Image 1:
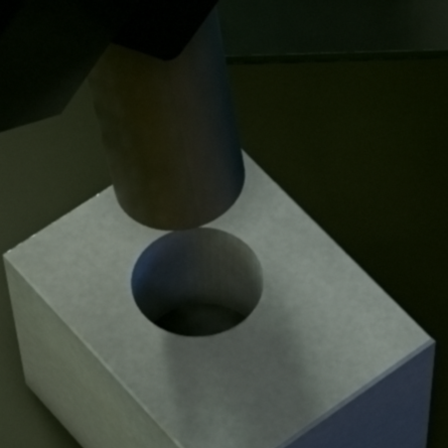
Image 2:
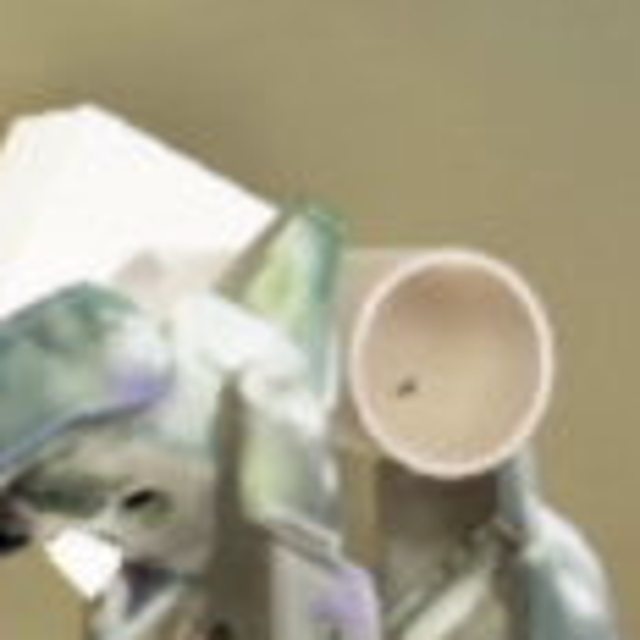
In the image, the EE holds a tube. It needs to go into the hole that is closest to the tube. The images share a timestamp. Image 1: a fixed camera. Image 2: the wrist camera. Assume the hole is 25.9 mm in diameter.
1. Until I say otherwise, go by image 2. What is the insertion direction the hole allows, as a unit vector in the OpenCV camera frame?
[-0.45, 0.09, 0.89]
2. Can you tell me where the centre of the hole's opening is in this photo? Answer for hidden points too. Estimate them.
(166, 318)
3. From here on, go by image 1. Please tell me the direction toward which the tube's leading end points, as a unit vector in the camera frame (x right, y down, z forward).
[0.09, 0.58, 0.81]
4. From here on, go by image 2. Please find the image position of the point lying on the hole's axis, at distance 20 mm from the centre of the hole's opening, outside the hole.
(209, 325)
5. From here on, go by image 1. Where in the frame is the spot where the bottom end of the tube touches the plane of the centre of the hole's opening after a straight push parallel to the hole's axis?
(186, 273)
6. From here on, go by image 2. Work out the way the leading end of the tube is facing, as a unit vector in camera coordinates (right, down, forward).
[-0.34, 0.11, 0.93]
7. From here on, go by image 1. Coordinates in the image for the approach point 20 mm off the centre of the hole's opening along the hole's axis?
(193, 221)
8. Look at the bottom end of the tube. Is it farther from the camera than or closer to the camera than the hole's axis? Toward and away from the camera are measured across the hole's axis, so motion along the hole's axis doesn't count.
Farther
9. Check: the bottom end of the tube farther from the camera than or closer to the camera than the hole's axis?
Farther
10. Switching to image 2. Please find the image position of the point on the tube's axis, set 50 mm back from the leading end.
(328, 342)
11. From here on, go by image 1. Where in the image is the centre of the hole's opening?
(197, 281)
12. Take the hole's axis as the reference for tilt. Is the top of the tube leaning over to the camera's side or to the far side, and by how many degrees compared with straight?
To the far side, 4 degrees.
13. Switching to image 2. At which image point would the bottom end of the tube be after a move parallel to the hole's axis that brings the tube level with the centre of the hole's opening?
(151, 314)
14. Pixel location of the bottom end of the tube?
(219, 325)
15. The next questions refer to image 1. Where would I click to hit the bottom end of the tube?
(179, 180)
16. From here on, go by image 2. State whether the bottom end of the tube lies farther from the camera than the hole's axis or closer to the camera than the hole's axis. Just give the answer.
Closer
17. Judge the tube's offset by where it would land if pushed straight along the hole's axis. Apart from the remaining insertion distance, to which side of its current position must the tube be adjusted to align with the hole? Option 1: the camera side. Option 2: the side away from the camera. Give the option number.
2
